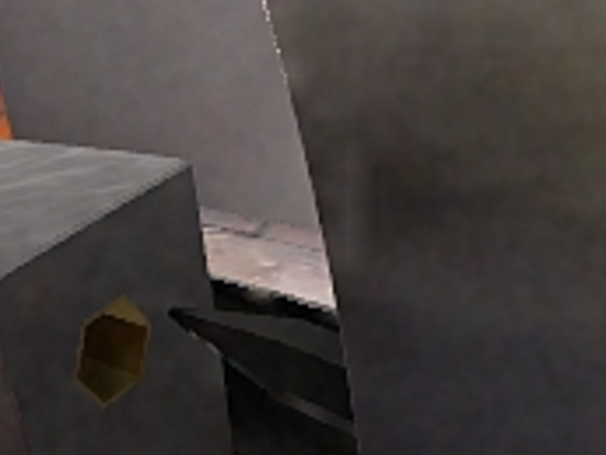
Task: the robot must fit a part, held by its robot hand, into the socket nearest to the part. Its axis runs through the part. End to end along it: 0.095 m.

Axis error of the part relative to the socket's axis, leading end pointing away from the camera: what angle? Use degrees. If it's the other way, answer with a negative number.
-6
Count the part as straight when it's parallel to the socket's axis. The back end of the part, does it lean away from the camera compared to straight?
Yes
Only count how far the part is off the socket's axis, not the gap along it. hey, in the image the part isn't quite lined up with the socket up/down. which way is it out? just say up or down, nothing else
up
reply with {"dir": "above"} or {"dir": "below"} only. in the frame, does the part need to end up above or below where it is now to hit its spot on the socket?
{"dir": "below"}
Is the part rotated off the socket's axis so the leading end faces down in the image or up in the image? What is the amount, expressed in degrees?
Up, 4°
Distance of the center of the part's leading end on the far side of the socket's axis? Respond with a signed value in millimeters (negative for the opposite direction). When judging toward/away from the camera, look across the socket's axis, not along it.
2
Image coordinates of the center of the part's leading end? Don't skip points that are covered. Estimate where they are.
[170, 311]
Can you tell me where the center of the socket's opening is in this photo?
[113, 352]
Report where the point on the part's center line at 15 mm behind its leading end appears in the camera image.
[300, 365]
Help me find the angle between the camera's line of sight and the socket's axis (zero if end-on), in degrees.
49°
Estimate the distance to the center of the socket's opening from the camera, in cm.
8.1 cm
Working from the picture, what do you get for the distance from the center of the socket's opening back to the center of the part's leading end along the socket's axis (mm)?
3 mm
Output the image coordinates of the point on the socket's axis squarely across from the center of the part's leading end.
[137, 361]
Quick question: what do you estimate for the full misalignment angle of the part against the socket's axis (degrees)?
7°
